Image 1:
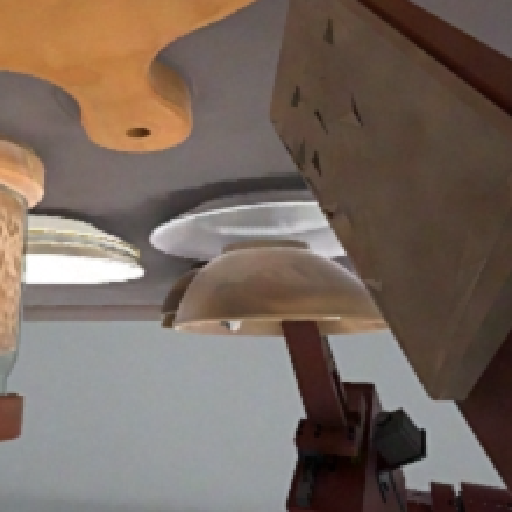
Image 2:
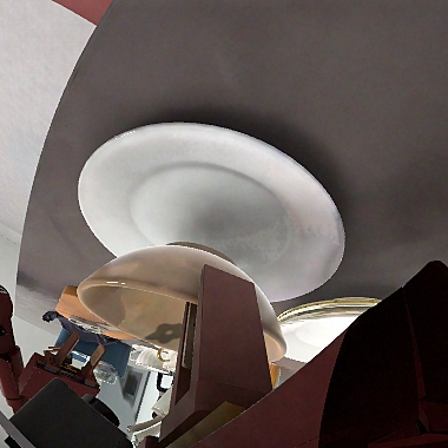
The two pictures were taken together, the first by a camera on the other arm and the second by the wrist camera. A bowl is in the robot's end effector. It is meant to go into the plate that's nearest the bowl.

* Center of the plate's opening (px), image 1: (275,238)
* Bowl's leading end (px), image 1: (264,248)
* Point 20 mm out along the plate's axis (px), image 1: (281,269)
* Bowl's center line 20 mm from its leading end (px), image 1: (269,280)
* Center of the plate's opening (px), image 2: (202,245)
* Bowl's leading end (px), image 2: (198,267)
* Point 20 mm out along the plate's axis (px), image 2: (193,271)
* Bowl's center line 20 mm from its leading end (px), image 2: (190,293)
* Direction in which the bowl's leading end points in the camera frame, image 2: [0.24, -0.87, 0.42]
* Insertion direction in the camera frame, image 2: [0.24, -0.88, 0.42]
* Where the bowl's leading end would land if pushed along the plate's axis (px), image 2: (201,256)
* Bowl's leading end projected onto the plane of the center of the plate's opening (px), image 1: (262,235)

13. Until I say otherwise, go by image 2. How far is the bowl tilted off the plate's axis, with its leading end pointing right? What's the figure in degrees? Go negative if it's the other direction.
0

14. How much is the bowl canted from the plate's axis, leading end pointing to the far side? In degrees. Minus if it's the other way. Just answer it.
0

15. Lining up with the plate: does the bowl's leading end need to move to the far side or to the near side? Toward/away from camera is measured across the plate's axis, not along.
Near side

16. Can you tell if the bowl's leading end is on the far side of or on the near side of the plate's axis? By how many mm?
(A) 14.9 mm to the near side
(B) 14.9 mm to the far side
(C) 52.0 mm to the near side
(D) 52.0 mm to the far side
B

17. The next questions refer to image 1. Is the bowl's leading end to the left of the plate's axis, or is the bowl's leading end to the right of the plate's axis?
Left

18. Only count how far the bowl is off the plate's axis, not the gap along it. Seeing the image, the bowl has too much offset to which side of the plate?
The left
